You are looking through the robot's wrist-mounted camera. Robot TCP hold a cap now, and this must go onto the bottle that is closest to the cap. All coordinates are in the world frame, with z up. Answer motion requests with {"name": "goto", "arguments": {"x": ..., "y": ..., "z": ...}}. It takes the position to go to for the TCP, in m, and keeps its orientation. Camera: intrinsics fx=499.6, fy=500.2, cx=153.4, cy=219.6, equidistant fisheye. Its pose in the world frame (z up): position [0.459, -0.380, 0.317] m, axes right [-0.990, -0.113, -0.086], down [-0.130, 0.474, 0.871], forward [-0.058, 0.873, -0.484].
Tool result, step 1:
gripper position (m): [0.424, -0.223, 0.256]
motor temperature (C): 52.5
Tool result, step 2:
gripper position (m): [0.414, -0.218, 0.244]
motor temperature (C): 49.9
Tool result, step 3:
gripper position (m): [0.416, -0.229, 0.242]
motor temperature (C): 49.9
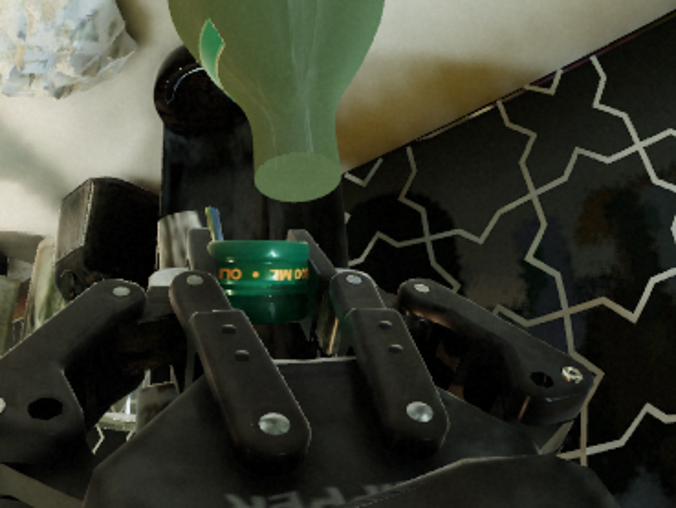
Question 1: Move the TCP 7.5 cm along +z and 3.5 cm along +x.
{"name": "goto", "arguments": {"x": 0.451, "y": -0.229, "z": 0.317}}
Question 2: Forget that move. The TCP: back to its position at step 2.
{"name": "goto", "arguments": {"x": 0.414, "y": -0.218, "z": 0.244}}
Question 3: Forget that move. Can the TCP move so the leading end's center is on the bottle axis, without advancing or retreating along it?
{"name": "goto", "arguments": {"x": 0.410, "y": -0.249, "z": 0.242}}
